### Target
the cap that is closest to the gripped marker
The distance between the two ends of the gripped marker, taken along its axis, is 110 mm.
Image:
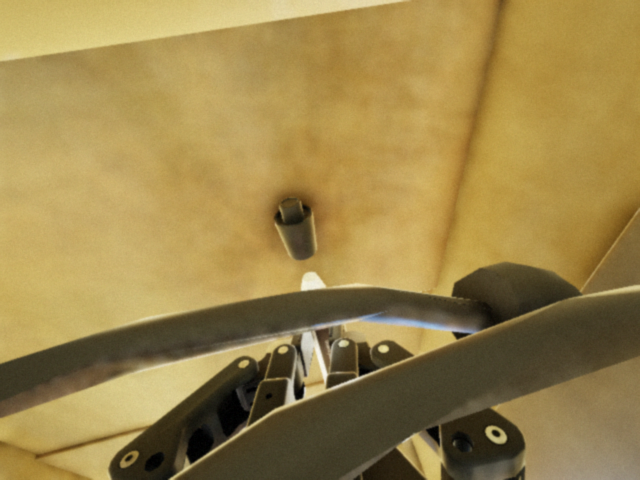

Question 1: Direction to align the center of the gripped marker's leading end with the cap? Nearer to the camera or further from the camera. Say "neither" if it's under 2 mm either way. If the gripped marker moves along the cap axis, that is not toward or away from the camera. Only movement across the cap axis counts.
further
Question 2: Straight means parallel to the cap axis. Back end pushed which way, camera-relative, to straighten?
Away from the camera.
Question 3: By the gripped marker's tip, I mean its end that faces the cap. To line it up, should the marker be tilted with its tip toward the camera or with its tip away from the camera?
Tilt it 5.0° with its tip toward the camera.
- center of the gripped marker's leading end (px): [309, 276]
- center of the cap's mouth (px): [302, 250]
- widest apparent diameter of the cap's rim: 27 px
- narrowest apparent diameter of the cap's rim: 17 px
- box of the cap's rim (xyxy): [289, 241, 316, 260]
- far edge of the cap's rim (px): [300, 242]
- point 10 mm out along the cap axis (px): [306, 263]
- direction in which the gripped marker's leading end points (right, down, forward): [-0.17, -0.82, -0.55]
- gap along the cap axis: 12.0 mm
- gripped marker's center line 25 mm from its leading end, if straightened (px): [317, 305]
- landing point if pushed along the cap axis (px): [305, 260]
